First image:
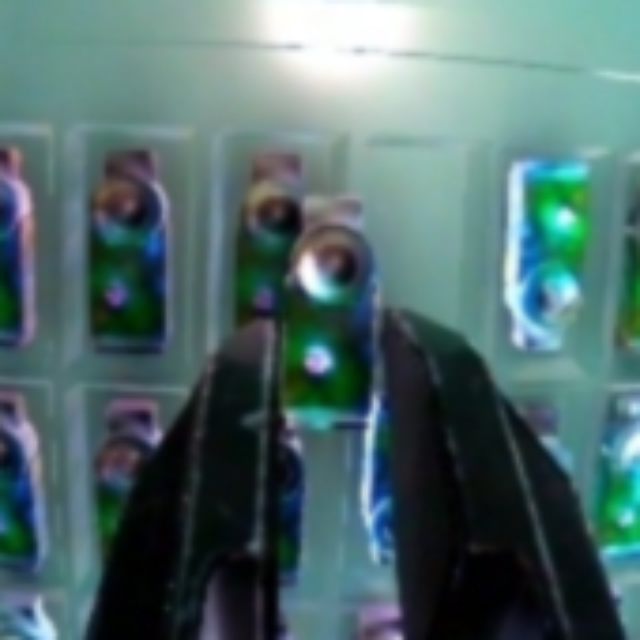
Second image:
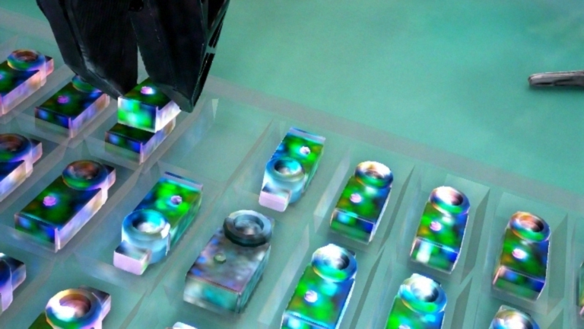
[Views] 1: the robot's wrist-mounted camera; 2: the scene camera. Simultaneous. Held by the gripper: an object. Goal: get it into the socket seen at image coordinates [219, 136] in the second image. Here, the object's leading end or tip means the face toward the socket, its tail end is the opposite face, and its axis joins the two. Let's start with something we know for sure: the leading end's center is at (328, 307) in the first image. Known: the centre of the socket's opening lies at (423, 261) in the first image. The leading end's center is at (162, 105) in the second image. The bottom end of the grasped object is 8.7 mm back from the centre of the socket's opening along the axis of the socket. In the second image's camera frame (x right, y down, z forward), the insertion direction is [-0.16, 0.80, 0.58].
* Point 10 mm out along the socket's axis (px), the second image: (222, 109)
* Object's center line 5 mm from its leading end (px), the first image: (330, 311)
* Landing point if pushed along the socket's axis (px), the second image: (161, 130)
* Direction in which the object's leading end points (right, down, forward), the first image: [0.00, -0.01, 1.00]
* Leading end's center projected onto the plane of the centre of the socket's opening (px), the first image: (321, 297)
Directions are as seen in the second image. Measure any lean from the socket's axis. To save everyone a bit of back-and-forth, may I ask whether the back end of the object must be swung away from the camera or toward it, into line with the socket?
Toward
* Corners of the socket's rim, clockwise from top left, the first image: (363, 132), (491, 140), (475, 381), (351, 382)
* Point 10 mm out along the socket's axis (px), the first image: (439, 269)
